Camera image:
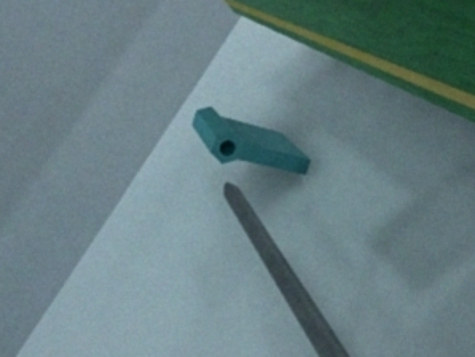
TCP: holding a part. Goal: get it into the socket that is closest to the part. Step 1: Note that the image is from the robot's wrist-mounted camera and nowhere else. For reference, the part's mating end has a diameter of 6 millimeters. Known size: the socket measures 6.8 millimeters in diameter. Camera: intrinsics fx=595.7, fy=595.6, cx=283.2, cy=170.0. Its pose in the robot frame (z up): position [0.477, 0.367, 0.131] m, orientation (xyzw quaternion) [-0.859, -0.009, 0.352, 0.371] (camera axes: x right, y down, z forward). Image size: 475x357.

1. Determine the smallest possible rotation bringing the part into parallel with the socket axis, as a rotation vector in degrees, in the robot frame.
[-2, -2, 1]

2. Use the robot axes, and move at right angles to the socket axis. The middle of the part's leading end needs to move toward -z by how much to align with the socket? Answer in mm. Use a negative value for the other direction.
4.4

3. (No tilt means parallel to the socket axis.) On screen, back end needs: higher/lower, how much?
Higher, 3°

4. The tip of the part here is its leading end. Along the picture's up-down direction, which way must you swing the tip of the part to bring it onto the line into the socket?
Downward

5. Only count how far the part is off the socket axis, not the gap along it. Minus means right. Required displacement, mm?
-8.7 mm

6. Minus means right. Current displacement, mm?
8.7 mm

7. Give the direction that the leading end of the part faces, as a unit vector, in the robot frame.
[-0.68, 0.73, 0.05]

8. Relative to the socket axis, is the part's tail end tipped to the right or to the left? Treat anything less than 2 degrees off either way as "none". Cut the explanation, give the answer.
none

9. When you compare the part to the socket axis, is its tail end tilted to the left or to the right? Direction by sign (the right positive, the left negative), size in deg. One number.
1

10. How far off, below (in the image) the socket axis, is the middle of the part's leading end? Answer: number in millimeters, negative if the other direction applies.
1.5

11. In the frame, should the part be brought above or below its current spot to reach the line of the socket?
Above

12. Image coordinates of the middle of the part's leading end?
(226, 185)

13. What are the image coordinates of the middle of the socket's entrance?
(227, 148)

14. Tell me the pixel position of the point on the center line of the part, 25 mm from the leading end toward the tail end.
(247, 217)

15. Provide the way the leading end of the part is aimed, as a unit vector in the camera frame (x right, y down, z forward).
[-0.34, -0.39, 0.85]

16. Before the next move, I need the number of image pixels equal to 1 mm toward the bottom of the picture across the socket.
2.3

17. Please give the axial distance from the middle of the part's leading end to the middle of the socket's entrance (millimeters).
33.9 mm

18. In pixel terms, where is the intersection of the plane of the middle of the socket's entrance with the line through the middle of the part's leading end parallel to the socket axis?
(206, 153)

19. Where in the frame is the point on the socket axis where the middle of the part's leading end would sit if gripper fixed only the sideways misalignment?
(250, 178)
